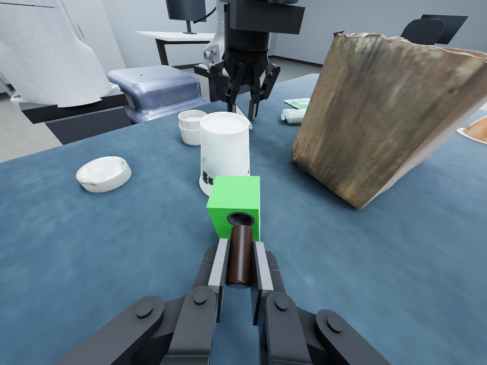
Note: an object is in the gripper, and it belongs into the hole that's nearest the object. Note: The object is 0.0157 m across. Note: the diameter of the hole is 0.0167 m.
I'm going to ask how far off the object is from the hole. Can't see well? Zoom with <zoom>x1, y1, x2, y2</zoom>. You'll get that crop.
<zoom>170, 190, 310, 330</zoom>
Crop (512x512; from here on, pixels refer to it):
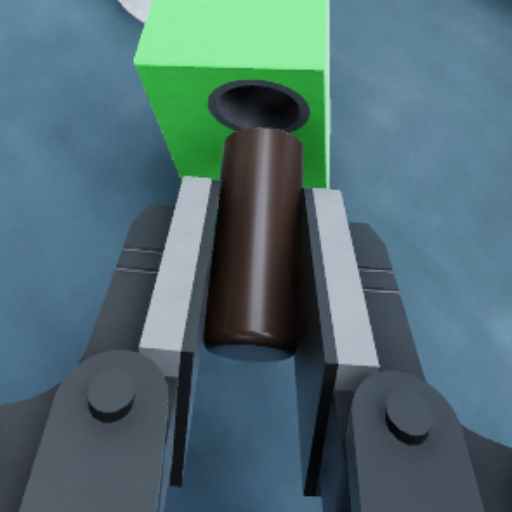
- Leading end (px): (263, 146)
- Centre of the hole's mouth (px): (258, 109)
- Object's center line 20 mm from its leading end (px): (256, 255)
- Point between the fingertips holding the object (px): (256, 253)
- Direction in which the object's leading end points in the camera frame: [0.06, -0.72, 0.69]

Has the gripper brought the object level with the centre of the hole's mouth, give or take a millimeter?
No
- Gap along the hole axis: 6.9 mm
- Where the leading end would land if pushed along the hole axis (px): (266, 115)
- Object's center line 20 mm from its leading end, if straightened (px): (251, 254)

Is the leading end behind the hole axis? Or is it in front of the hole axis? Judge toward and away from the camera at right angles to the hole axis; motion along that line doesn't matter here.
Behind

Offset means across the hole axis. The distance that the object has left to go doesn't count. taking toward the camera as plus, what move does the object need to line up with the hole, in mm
+1.8 mm

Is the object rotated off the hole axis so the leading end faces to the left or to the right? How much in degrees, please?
2° left

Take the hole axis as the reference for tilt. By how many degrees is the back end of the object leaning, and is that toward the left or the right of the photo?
2°, toward the right.
